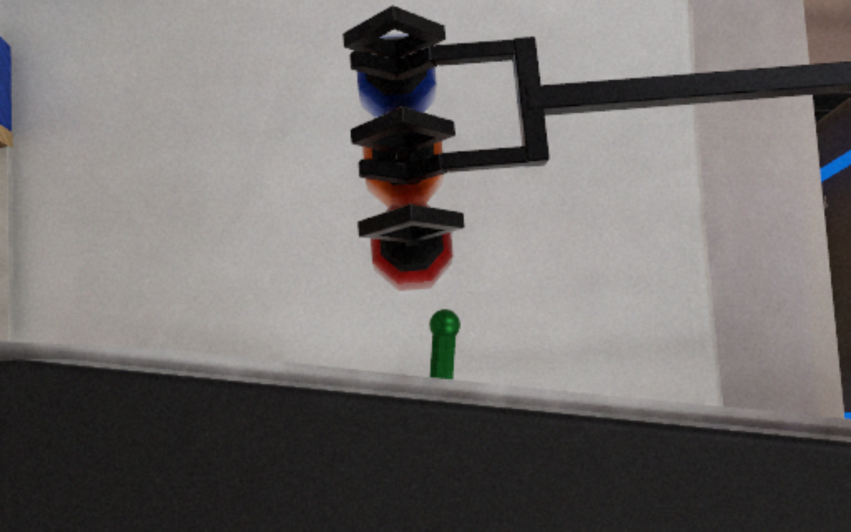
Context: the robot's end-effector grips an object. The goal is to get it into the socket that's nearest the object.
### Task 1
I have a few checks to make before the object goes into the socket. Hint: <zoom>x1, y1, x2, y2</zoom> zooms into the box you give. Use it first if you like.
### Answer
<zoom>280, 40, 650, 410</zoom>
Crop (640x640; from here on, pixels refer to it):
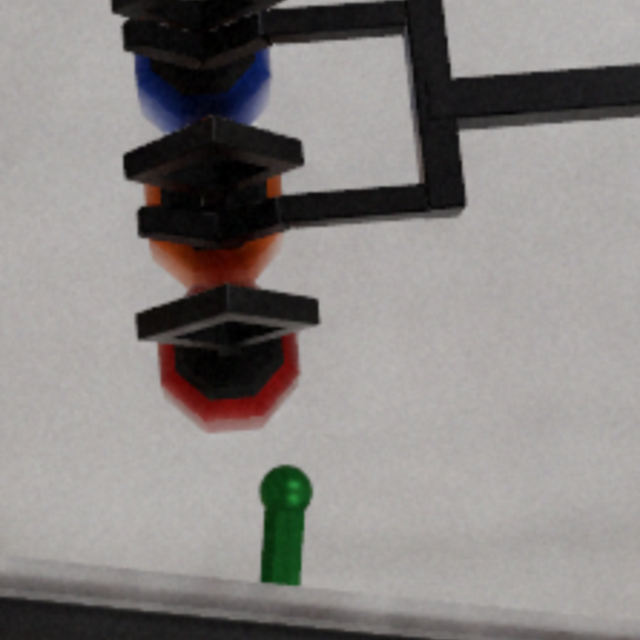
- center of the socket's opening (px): (214, 172)
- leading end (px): (287, 465)
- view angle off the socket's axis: 72.0°
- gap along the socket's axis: 31.7 mm
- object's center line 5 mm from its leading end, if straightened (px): (292, 514)
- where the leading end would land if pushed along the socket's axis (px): (259, 161)
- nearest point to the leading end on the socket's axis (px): (241, 471)
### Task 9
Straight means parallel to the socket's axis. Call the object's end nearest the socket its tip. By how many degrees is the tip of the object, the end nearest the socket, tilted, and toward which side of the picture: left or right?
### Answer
9.1° to the right
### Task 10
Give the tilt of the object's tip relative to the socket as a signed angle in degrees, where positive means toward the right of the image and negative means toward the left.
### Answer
+9.1°
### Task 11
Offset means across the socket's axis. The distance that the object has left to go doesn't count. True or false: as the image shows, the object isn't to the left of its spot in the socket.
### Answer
True
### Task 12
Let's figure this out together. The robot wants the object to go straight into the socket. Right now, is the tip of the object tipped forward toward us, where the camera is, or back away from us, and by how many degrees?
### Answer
Forward toward us, 9.8 degrees.
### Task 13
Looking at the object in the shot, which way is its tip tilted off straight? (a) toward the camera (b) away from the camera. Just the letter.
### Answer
a
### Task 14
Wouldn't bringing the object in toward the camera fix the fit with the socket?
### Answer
No
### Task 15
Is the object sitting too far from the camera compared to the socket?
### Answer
No
